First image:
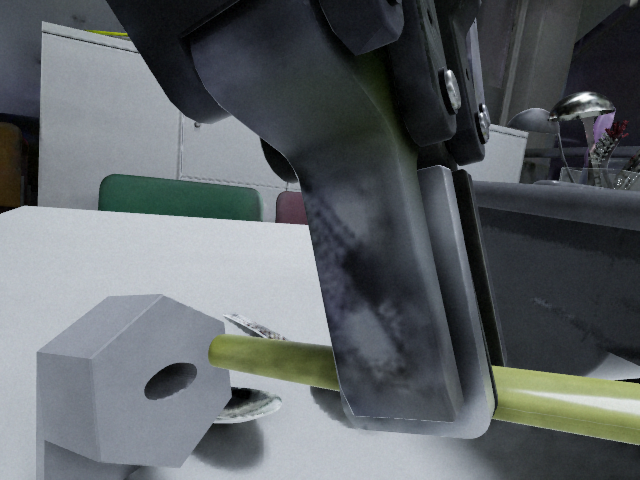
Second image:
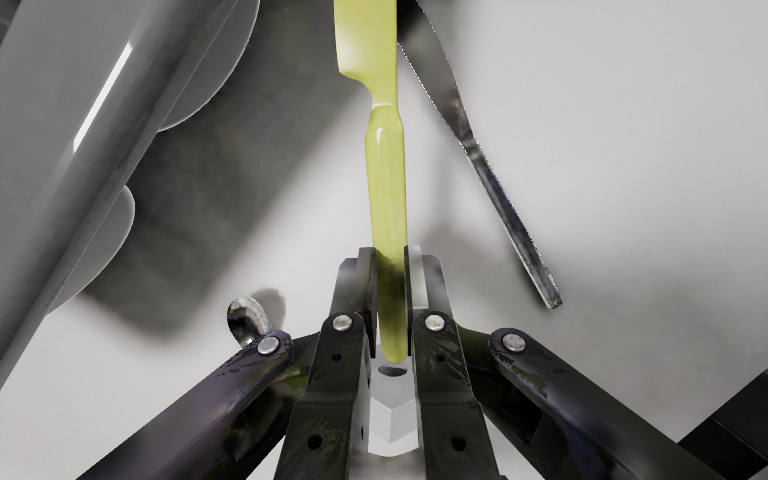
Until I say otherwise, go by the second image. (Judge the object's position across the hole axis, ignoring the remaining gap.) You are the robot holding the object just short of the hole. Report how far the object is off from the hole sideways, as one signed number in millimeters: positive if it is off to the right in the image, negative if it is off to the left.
+1 mm

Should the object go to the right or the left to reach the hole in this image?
The left

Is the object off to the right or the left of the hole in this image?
The right

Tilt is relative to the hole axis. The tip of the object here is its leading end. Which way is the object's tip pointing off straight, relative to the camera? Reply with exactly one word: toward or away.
toward

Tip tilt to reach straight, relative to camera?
4.7° away from the camera.

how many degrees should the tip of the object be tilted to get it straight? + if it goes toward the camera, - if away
-4.7°

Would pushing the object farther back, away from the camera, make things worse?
No

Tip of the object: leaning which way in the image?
Right

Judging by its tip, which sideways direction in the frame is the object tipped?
Right
